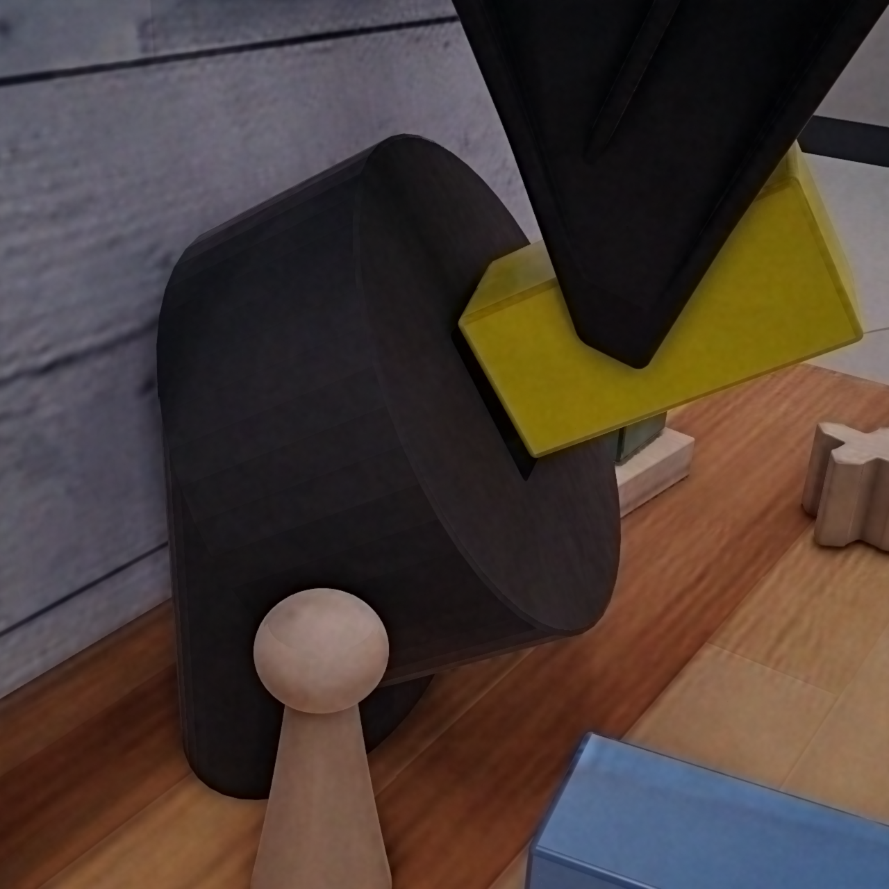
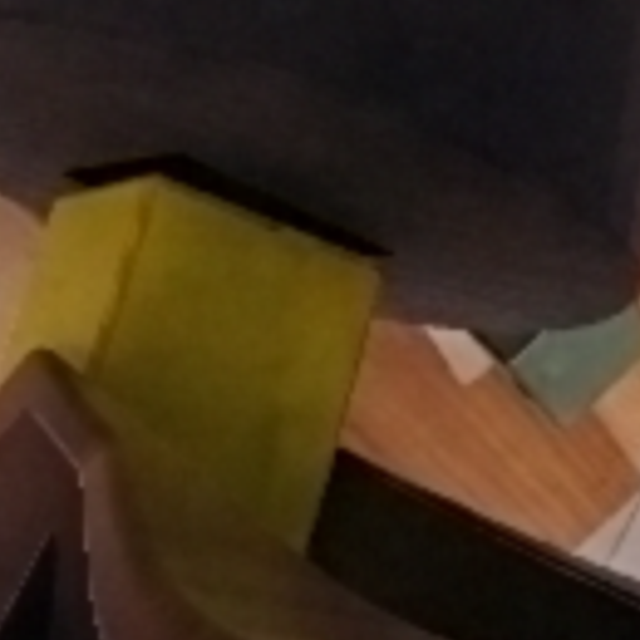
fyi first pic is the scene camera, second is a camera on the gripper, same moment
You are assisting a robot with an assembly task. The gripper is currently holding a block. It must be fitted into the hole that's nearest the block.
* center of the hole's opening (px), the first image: (508, 378)
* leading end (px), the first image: (508, 358)
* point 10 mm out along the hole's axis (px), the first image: (555, 360)
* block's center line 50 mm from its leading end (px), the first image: (770, 253)
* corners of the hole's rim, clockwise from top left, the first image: (492, 281), (559, 415), (525, 483), (449, 335)
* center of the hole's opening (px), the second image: (221, 213)
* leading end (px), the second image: (213, 227)
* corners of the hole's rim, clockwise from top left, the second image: (58, 172), (180, 152), (400, 255), (250, 257)
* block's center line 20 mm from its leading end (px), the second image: (160, 398)
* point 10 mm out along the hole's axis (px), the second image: (195, 293)
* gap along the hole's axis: 3.0 mm
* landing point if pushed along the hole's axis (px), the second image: (221, 203)
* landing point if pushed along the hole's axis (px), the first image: (494, 364)
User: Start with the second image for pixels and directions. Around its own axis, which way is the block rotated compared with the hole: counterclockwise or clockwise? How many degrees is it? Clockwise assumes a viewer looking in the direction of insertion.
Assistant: counterclockwise, 5°
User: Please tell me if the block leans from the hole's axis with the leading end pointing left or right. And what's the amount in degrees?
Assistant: left, 1°
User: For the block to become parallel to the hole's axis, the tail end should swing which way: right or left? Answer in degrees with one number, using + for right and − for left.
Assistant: -1
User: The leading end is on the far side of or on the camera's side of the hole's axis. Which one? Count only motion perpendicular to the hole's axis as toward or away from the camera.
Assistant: camera's side
